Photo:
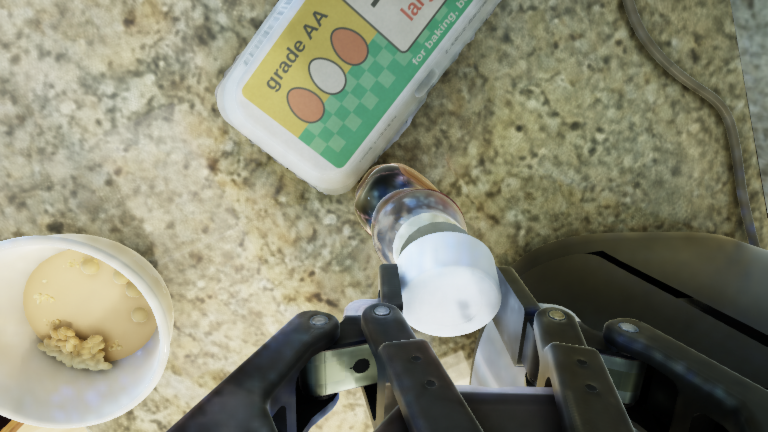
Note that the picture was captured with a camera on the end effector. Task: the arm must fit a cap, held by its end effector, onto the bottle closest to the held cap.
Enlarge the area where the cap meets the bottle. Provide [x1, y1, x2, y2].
[360, 170, 520, 330]
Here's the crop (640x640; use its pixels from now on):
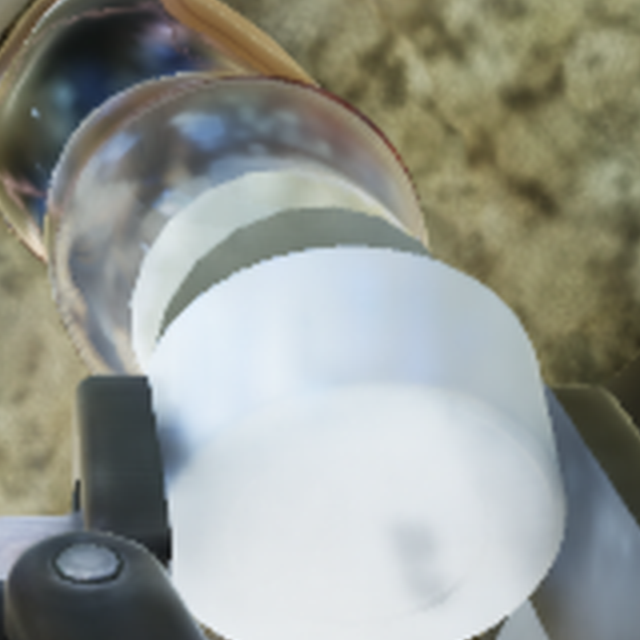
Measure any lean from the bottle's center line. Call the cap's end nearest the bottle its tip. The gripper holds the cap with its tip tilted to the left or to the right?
The tip is tilted to the right.
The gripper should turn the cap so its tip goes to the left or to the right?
So the tip goes to the left.
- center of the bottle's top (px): [310, 361]
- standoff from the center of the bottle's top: 10.7 mm
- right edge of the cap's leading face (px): [535, 411]
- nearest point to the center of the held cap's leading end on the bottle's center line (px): [335, 397]
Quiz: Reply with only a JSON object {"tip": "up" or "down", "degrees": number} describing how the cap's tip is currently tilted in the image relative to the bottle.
{"tip": "up", "degrees": 20}
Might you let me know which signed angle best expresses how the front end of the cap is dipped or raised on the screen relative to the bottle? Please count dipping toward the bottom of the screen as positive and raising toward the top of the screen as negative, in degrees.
-20°
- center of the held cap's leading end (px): [338, 401]
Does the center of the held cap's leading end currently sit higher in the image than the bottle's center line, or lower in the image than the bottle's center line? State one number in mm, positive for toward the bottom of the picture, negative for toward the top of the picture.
+0.5
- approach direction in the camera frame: [-0.12, -0.25, 0.96]
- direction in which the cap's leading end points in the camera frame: [0.02, -0.57, 0.82]
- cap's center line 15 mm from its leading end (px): [353, 507]
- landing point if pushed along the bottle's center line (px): [312, 365]
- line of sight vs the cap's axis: 43 degrees
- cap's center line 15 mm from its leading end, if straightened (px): [380, 460]
